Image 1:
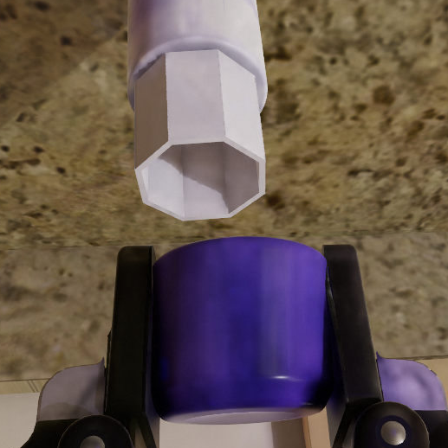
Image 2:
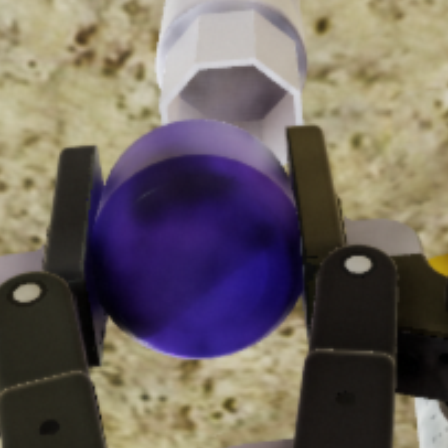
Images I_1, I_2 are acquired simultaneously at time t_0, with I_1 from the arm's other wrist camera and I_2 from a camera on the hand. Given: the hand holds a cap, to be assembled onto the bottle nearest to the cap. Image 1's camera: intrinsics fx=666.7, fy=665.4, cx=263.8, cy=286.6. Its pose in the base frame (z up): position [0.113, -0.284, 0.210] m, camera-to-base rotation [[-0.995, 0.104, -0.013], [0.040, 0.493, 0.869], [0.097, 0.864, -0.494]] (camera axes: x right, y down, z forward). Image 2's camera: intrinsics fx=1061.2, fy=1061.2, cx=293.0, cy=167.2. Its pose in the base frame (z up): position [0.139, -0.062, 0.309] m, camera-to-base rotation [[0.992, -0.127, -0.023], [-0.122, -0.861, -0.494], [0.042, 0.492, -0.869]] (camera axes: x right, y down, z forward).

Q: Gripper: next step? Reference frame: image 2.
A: Tilt the cap's tail end 14° farther from the camera, pivoting on its leading end. Shift the cap 6.0 mm right and 5.2 mm closer to the camera. Then slide it straight on.
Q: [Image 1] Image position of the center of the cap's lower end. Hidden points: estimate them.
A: (239, 264)
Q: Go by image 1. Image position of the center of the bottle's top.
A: (202, 182)
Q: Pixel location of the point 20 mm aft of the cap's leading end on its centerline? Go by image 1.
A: (243, 359)
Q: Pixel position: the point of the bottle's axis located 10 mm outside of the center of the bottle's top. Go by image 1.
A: (204, 217)
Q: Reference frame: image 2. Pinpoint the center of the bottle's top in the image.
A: (232, 124)
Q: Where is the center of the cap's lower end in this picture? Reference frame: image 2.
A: (198, 209)
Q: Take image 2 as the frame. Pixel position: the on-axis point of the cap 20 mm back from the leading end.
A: (196, 246)
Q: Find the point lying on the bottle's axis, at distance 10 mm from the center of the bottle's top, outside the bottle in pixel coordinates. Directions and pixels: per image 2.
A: (232, 147)
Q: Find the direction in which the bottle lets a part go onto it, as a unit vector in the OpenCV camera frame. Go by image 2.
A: [-0.04, -0.49, 0.87]
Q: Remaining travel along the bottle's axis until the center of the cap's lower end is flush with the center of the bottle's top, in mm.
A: 25.8 mm
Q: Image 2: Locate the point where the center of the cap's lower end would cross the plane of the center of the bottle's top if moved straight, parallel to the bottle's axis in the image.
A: (203, 145)
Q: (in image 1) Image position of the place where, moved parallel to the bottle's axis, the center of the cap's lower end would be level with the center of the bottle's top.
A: (230, 168)
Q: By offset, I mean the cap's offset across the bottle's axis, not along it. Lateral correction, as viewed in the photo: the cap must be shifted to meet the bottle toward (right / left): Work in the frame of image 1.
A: Left
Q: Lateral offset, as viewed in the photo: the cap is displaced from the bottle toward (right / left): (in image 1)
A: Right
